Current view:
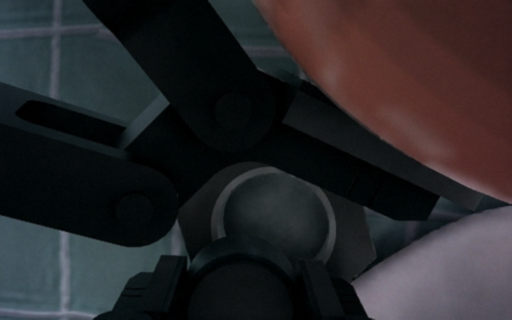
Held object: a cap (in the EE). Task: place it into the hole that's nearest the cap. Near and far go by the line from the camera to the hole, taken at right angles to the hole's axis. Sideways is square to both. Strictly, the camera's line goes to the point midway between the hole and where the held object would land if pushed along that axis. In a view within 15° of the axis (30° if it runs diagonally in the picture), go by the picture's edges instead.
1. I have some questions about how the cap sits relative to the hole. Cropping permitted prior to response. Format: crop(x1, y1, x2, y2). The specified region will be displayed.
crop(110, 60, 370, 320)
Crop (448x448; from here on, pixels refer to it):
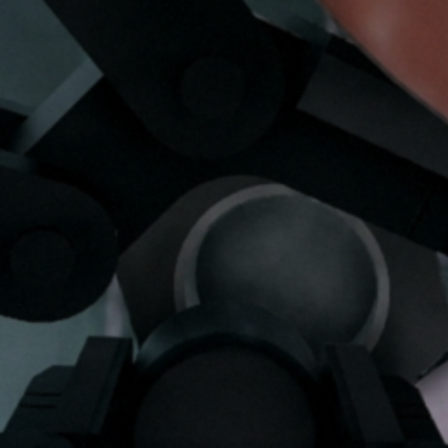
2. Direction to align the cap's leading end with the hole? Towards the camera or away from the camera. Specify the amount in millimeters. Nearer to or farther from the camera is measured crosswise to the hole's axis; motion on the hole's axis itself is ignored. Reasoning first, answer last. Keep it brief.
Leading end at [225, 391], hole at [280, 291]
Gap along the axis ≈ 4.2 mm
Pushed straight in, it lands at [228, 383]
Its miss has a component of 104.7 px away from the camera
Scale that way ≈ 5.91 px/mm
Offset = 104.7 / 5.91 = 17.7 mm
Answer: Towards, 17.7 mm
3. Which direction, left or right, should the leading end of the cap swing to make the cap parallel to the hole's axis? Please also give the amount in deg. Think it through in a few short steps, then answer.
Leading end at [225, 391]
10 mm back along its center line: [225, 418]
If it were straight, that would be at [215, 413]
The difference has a component of 10.8 px right
At about 6.66 px/mm, that's 10.8 / 6.66 = 1.6 mm
Its back end leans asin(1.6 / 10) = 9° that way, so its leading end points left
Answer: Right, 9°
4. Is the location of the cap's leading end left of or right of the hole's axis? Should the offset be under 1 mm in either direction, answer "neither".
Left
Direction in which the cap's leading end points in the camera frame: [-0.03, -0.18, 0.98]
